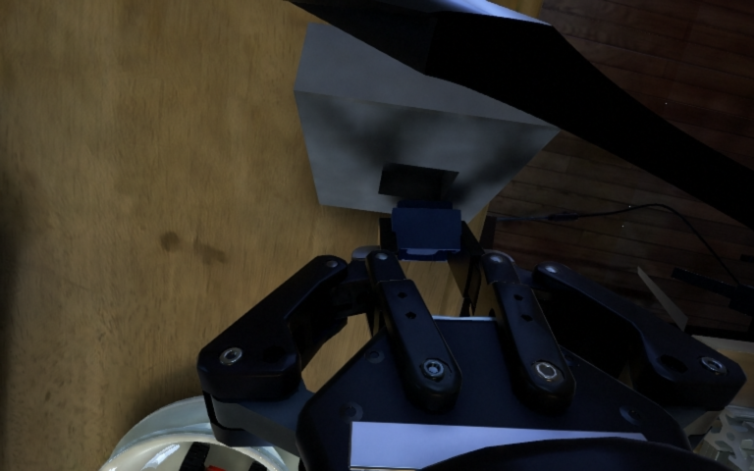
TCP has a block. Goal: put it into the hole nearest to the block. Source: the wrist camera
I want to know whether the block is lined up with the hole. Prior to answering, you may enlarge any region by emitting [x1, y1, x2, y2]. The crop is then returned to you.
[350, 130, 490, 270]
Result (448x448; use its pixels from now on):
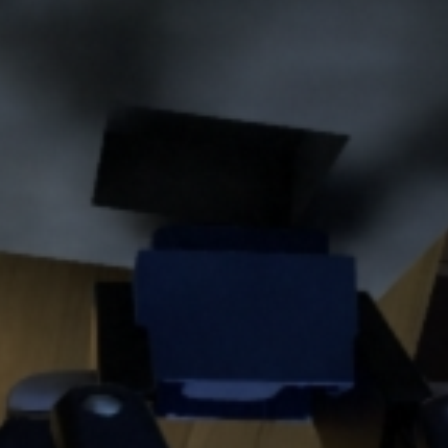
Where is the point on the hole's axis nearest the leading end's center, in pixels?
x=205, y=214
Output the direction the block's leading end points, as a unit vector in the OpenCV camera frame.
[0.03, -0.97, 0.25]
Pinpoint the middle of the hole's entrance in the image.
x=209, y=173
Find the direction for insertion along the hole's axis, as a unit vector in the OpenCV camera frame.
[0.11, -0.95, 0.31]
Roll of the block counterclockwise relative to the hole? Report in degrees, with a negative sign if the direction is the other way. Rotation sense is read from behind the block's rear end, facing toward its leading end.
+3
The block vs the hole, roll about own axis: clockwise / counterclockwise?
Counterclockwise
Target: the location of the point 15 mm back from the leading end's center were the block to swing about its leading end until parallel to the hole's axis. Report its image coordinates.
x=224, y=344
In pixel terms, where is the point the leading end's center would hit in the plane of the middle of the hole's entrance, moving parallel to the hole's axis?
x=233, y=217
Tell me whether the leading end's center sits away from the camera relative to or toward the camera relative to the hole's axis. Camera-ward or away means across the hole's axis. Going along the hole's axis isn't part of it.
Away
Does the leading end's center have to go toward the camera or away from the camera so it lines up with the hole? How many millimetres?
15 mm toward
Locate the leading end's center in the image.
x=230, y=255
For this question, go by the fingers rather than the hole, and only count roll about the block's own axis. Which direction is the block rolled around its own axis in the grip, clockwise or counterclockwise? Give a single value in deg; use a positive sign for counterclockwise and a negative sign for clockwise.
+2
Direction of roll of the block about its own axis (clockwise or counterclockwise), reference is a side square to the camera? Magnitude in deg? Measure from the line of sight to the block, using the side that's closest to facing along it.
9° clockwise
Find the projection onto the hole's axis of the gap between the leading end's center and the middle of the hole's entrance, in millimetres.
7
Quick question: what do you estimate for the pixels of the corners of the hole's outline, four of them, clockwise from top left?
x=109, y=102, x=352, y=135, x=289, y=231, x=90, y=205
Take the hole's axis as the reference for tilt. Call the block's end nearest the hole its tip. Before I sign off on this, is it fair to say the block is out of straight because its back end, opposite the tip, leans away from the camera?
Yes
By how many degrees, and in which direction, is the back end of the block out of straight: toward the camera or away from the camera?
4°, away from the camera
